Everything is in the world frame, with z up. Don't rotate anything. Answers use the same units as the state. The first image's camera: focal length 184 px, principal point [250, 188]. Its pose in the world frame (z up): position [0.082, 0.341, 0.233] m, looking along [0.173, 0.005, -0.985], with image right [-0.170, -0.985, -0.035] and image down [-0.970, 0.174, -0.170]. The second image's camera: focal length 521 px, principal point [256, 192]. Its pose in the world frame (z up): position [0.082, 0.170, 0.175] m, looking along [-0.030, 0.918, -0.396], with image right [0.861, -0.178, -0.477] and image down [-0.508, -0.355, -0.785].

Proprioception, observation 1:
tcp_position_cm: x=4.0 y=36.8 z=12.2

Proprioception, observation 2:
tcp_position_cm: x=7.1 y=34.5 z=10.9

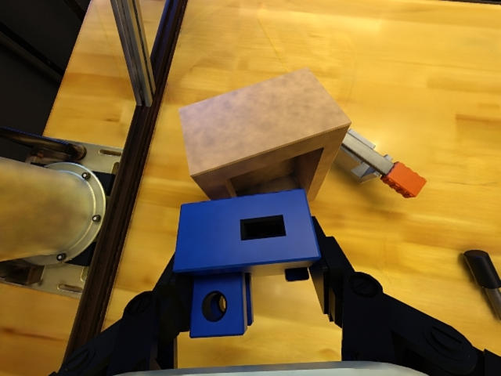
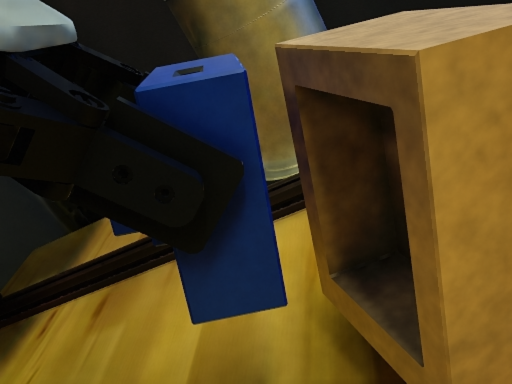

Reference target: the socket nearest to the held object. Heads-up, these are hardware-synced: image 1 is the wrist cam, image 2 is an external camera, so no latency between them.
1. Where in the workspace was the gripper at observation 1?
x=4.0 y=36.8 z=12.2

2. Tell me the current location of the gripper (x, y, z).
x=7.1 y=34.5 z=10.9
